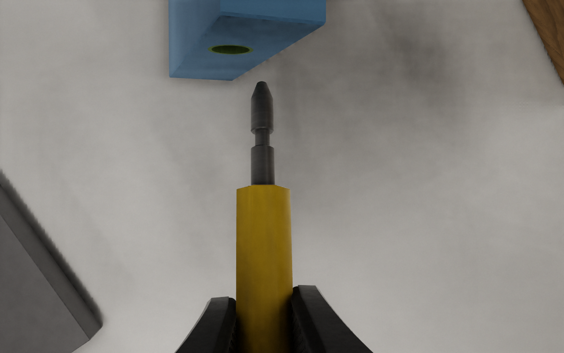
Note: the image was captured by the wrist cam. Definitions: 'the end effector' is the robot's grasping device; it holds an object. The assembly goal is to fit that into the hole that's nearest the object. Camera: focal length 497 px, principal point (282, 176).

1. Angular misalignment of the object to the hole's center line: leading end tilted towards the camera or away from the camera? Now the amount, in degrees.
18° away

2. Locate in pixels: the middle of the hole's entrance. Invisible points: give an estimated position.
(230, 49)

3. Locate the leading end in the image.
(261, 82)

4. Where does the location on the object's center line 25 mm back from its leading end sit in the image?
(262, 174)

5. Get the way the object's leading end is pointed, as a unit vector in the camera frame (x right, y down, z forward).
[-0.02, -0.96, 0.27]

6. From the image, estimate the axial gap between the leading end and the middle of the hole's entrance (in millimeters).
8.7

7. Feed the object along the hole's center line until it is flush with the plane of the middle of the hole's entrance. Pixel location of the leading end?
(261, 49)

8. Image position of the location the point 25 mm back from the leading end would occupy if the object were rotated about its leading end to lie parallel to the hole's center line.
(262, 177)

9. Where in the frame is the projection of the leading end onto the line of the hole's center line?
(230, 82)
